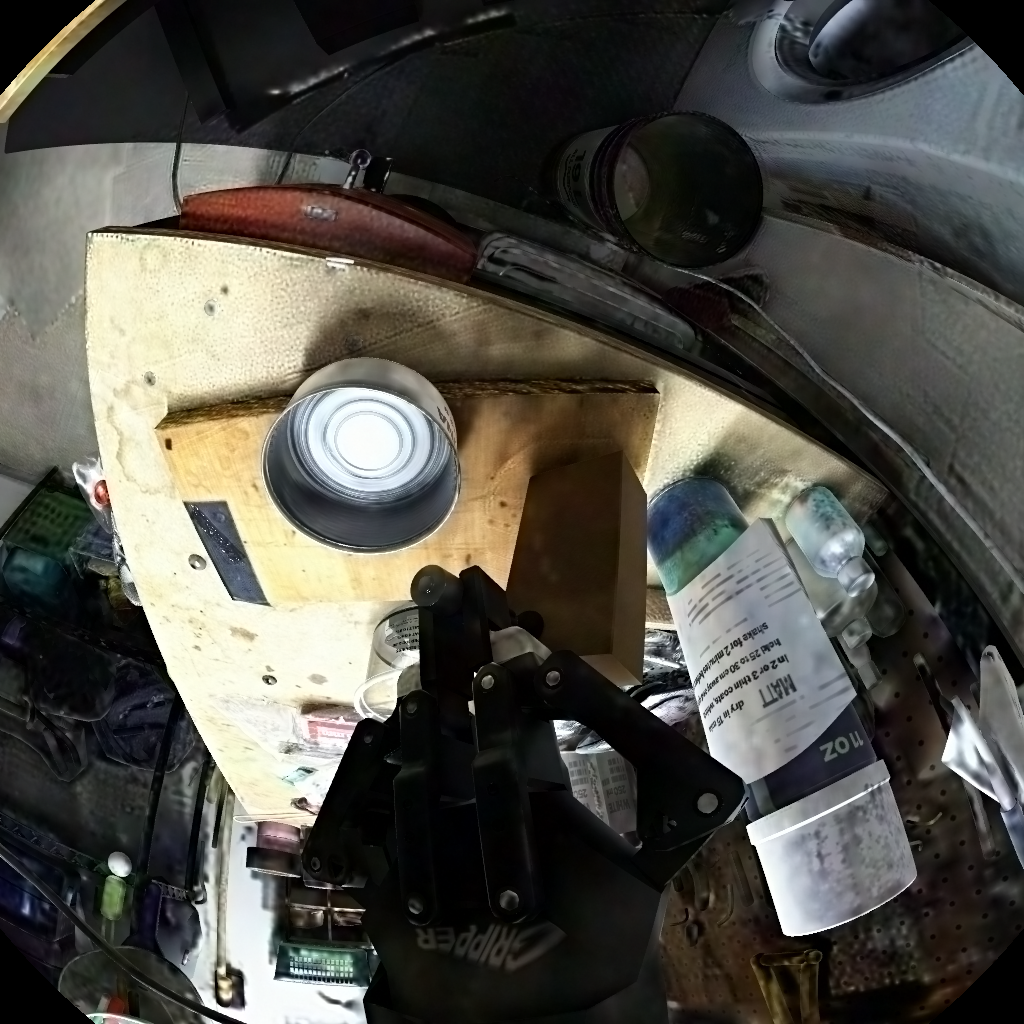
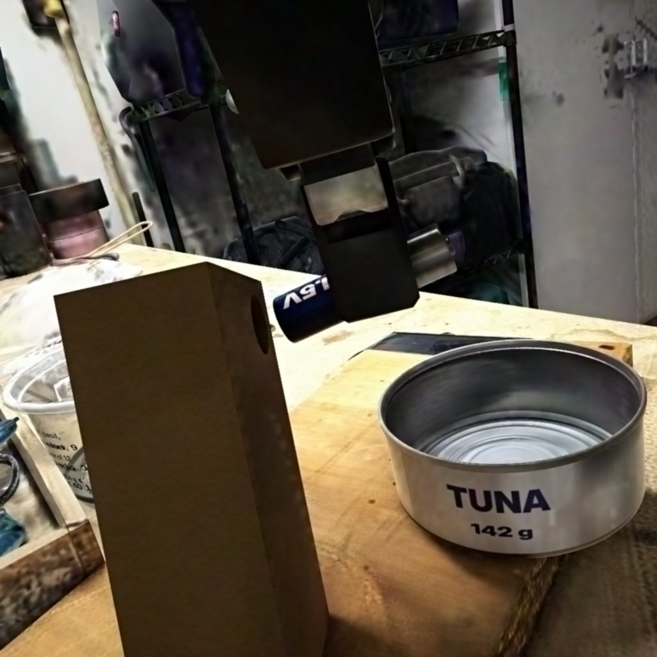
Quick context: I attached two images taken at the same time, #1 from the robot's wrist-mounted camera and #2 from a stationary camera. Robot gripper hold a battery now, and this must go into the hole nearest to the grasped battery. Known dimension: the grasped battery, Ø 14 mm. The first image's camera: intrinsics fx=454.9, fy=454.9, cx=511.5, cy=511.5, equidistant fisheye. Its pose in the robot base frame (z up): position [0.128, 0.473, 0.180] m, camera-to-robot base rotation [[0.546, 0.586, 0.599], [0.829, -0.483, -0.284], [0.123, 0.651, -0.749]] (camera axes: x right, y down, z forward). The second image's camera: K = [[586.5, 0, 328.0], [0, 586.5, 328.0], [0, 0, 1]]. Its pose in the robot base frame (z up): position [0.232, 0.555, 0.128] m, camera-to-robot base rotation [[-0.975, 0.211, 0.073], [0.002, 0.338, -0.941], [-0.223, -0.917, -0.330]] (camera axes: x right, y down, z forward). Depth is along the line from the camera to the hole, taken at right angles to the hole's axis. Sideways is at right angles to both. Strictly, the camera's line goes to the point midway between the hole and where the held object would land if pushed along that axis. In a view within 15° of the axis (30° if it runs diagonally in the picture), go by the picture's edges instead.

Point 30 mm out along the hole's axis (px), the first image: (481, 592)
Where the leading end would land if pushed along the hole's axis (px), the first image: (509, 630)
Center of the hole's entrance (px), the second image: (260, 324)
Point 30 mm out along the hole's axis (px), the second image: (369, 301)
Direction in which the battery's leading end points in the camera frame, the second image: [-0.89, 0.40, 0.20]
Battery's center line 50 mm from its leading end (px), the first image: (425, 583)
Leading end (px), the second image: (283, 321)
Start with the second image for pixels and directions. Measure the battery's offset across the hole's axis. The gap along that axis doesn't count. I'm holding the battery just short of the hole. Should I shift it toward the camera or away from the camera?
I should shift it toward the camera.
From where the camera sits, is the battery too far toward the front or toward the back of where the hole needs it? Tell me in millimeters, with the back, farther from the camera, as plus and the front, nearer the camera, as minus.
+7.3 mm
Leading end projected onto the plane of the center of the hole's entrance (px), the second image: (265, 325)
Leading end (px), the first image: (502, 624)
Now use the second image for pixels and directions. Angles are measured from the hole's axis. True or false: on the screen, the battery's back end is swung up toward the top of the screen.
True
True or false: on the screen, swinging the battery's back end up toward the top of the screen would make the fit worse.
True
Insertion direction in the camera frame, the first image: [0.53, 0.60, 0.61]
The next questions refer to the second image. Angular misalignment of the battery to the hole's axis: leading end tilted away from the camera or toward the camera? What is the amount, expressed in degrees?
Away, 5.8 degrees
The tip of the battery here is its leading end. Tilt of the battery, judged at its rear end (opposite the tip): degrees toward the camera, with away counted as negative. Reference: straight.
5.8°
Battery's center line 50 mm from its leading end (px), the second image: (450, 245)
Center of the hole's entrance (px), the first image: (525, 629)
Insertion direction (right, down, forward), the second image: [-0.97, 0.20, 0.10]
